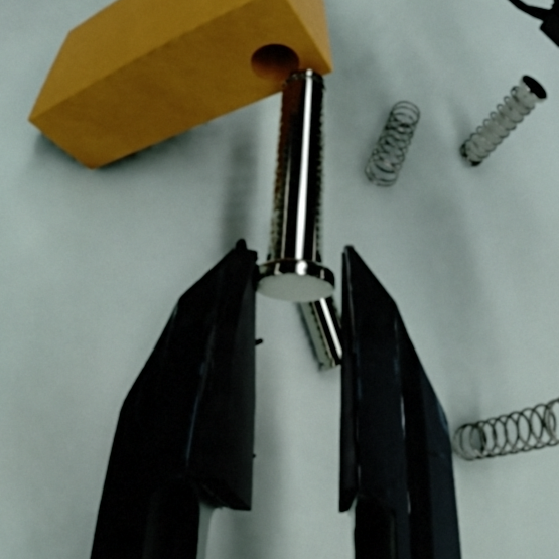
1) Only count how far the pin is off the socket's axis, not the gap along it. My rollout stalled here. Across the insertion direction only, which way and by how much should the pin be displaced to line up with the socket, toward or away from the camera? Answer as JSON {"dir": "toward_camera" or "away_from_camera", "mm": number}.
{"dir": "toward_camera", "mm": 2.7}
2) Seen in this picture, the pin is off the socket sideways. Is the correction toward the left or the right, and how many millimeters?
Toward the left, 8.0 mm
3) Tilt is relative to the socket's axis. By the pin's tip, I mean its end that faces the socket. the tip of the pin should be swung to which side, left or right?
left
